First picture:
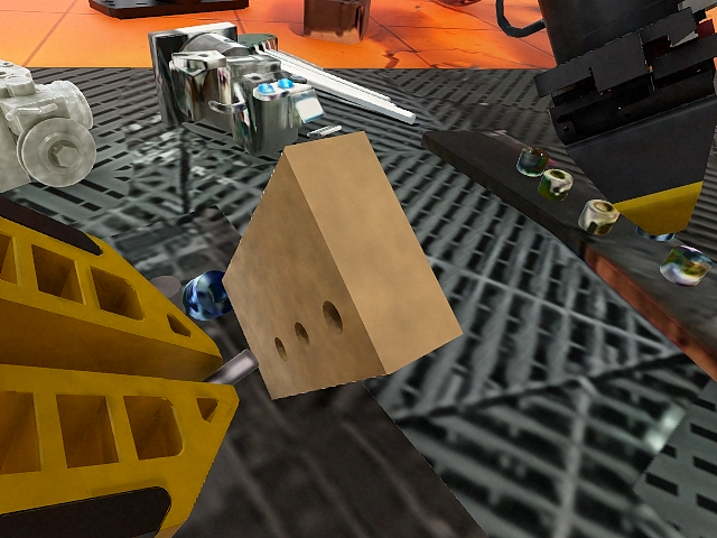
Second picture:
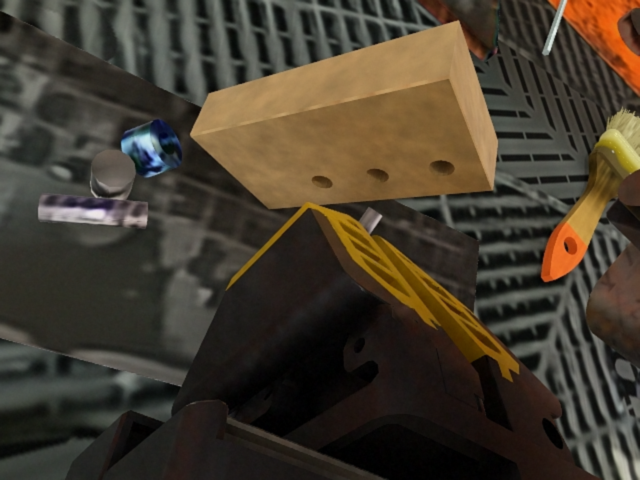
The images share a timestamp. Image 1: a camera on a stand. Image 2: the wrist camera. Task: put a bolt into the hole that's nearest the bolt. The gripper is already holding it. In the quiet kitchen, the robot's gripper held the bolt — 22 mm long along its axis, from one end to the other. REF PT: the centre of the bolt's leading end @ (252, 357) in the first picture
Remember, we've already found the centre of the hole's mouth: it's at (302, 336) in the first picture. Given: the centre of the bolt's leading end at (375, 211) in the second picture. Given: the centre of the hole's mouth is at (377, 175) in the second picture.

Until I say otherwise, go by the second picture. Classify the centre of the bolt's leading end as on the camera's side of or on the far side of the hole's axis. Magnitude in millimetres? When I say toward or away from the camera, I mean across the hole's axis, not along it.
1.3 mm to the camera's side

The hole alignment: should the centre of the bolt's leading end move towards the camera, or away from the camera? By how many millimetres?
1.3 mm away

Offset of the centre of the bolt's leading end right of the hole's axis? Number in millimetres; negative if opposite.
+2.1

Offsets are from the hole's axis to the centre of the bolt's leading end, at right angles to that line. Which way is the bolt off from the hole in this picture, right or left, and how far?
Right, 2.1 mm

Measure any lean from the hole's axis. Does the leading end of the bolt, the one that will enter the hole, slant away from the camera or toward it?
toward

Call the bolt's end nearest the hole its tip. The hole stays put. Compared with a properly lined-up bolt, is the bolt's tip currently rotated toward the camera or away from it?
The tip is rotated 28° toward the camera.

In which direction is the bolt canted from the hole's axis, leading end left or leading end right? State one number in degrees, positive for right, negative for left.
+21

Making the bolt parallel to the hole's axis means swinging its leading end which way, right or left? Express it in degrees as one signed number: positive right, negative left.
-21
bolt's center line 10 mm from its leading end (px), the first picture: (217, 383)
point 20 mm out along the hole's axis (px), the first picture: (225, 370)
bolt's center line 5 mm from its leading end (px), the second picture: (366, 224)
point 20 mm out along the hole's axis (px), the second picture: (364, 228)
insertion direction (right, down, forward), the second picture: [0.24, -0.88, 0.42]
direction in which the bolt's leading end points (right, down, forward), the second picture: [0.56, -0.83, -0.08]
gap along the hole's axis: 14.0 mm
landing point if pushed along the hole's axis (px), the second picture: (383, 174)
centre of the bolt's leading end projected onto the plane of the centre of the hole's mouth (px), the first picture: (305, 334)
